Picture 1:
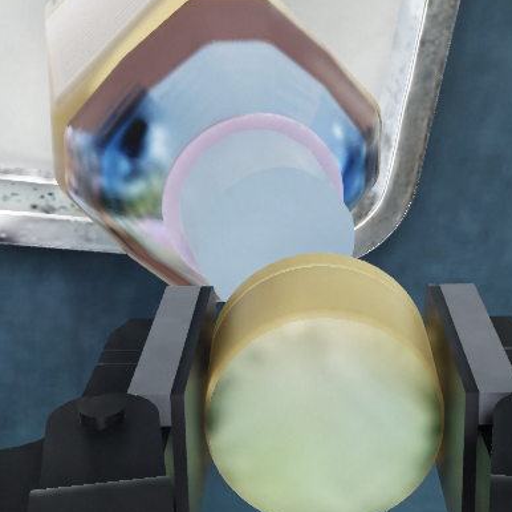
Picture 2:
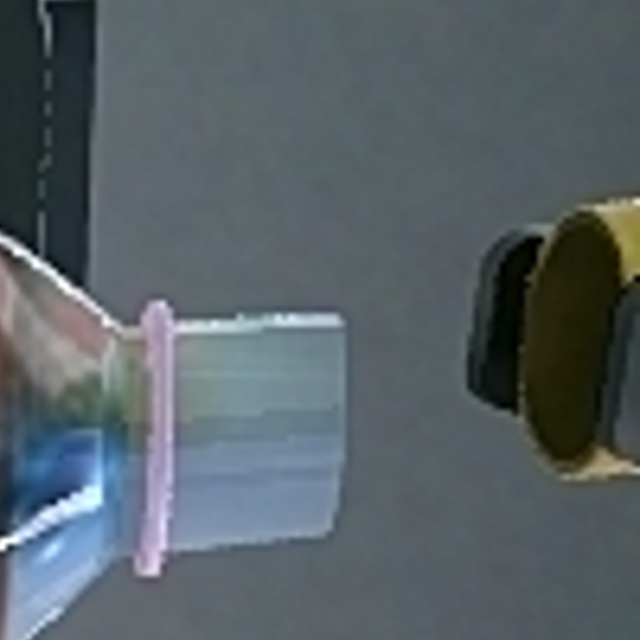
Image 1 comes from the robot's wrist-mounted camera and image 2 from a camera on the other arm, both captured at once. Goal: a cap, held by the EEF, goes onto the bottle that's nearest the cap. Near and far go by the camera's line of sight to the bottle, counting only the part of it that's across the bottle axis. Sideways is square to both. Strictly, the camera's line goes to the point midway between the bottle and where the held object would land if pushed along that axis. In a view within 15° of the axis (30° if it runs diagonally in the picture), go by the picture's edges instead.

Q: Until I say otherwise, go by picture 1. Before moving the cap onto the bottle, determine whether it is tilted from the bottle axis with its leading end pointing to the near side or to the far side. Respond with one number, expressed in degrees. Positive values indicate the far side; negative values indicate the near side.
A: 7
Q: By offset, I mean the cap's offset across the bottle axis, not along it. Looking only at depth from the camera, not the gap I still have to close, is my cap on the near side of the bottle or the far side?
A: It's on the far side.
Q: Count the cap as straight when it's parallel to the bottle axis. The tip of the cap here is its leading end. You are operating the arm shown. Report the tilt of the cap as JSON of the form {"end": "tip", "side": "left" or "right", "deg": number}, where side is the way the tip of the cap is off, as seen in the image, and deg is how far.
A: {"end": "tip", "side": "right", "deg": 11}
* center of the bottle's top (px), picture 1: (277, 244)
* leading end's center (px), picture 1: (319, 353)
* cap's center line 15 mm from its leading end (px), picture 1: (321, 403)
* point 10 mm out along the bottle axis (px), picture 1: (289, 267)
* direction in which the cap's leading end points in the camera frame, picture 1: [0.00, -0.29, 0.96]
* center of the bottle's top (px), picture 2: (332, 423)
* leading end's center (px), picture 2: (572, 343)
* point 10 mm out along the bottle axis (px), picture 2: (423, 416)
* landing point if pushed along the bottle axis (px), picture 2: (337, 364)
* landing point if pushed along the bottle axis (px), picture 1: (284, 284)
